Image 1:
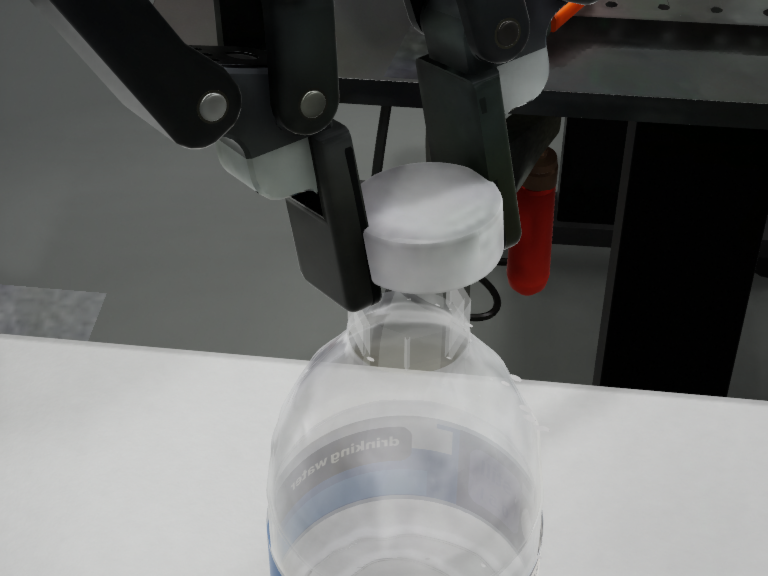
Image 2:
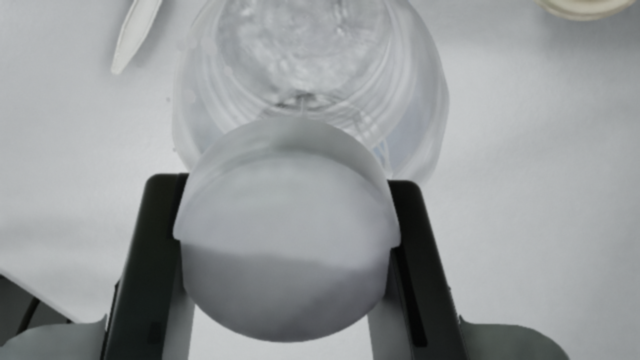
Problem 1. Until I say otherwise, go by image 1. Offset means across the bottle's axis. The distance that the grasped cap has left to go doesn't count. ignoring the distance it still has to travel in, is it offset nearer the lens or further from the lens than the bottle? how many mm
further from the lens, 3 mm
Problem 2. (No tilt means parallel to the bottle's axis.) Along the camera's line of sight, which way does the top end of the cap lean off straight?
Away from the camera
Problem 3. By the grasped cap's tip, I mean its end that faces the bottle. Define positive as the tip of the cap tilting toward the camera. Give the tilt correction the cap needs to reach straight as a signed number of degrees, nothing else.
-6
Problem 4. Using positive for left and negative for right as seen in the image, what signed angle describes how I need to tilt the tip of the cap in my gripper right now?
4°
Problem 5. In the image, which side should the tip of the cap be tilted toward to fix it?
Left
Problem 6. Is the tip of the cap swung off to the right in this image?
Yes.
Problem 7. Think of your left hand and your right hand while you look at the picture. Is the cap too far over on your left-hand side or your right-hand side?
It's too far over on the right-hand side.
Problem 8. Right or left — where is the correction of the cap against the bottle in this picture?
Left
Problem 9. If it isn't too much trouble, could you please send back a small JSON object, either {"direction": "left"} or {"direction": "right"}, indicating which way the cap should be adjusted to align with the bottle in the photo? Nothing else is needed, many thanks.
{"direction": "left"}
